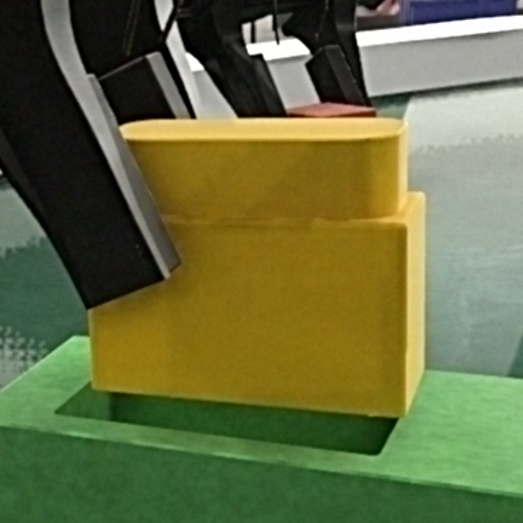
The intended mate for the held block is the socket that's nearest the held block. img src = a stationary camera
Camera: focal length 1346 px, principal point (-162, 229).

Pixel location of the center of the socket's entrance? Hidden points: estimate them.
(229, 405)
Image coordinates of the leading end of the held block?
(256, 379)
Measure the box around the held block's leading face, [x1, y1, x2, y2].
[90, 347, 424, 419]
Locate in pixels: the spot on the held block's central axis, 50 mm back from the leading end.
(251, 149)
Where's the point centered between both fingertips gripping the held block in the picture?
(170, 261)
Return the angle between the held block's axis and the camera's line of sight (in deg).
71°
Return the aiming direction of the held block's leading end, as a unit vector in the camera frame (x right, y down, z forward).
[0.08, 0.97, 0.21]
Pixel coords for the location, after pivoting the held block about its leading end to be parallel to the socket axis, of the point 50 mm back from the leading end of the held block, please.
(254, 149)
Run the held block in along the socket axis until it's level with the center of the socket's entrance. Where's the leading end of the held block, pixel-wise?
(256, 409)
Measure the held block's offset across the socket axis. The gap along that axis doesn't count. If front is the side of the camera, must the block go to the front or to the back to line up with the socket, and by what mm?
To the back, 1.7 mm.
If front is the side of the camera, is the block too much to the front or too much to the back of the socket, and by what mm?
Too much to the front, 1.7 mm.
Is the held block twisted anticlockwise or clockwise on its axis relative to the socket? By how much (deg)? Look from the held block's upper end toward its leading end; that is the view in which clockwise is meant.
anticlockwise, 2°
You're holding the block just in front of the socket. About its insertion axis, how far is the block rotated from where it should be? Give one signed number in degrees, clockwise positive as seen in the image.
-2°
